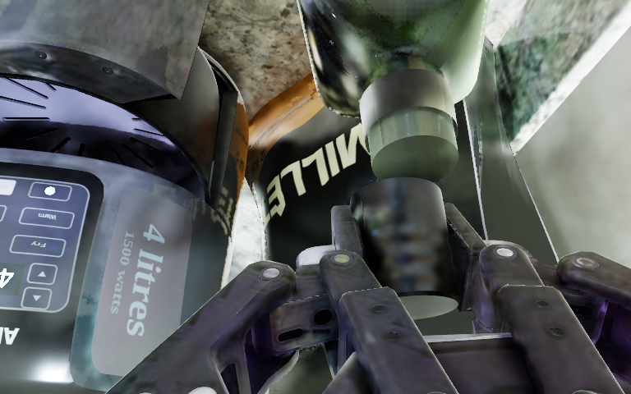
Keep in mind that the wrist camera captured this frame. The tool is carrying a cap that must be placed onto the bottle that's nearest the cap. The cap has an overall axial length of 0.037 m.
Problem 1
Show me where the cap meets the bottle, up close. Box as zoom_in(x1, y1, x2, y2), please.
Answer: zoom_in(290, 100, 550, 360)
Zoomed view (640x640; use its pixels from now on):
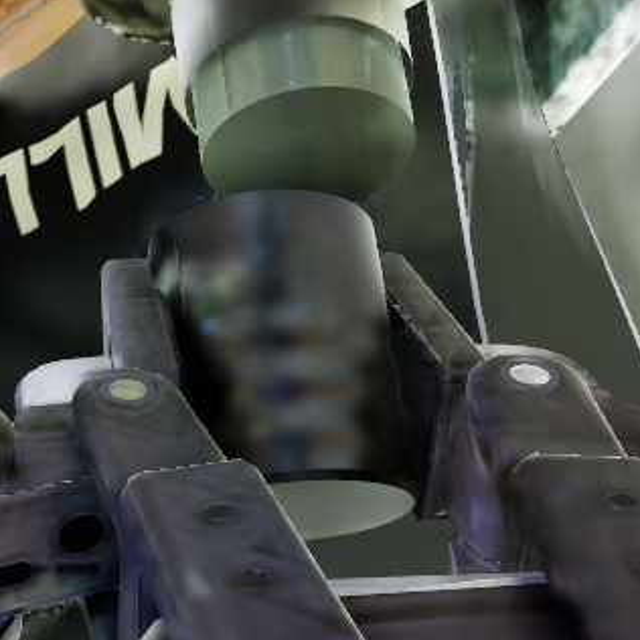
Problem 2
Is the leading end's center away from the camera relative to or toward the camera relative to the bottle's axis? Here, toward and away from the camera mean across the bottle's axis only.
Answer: Away
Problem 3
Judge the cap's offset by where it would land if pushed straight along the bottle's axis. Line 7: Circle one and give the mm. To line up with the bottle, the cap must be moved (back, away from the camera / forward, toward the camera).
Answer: Forward, toward the camera, 12.8 mm
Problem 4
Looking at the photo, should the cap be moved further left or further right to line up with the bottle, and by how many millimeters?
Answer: Further right, 8.0 mm
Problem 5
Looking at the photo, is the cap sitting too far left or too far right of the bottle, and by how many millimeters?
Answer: Too far left, 8.0 mm
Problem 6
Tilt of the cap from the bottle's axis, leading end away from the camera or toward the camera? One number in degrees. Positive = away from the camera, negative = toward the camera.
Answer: -5
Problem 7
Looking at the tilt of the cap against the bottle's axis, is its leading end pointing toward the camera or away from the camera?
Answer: Toward
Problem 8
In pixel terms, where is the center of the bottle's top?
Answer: [307, 155]
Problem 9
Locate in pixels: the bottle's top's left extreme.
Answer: [201, 170]
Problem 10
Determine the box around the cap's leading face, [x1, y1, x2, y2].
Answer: [148, 189, 373, 293]
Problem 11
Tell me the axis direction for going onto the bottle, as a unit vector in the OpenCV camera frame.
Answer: [-0.01, -0.84, 0.55]
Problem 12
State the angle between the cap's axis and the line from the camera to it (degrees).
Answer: 63 degrees
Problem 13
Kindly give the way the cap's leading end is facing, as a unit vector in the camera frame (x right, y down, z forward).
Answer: [-0.04, -0.88, 0.47]
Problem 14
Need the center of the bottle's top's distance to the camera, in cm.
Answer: 15.5 cm
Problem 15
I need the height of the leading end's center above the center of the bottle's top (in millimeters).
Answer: 4.8 mm
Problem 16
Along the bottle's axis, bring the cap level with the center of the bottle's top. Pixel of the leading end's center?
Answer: [255, 217]
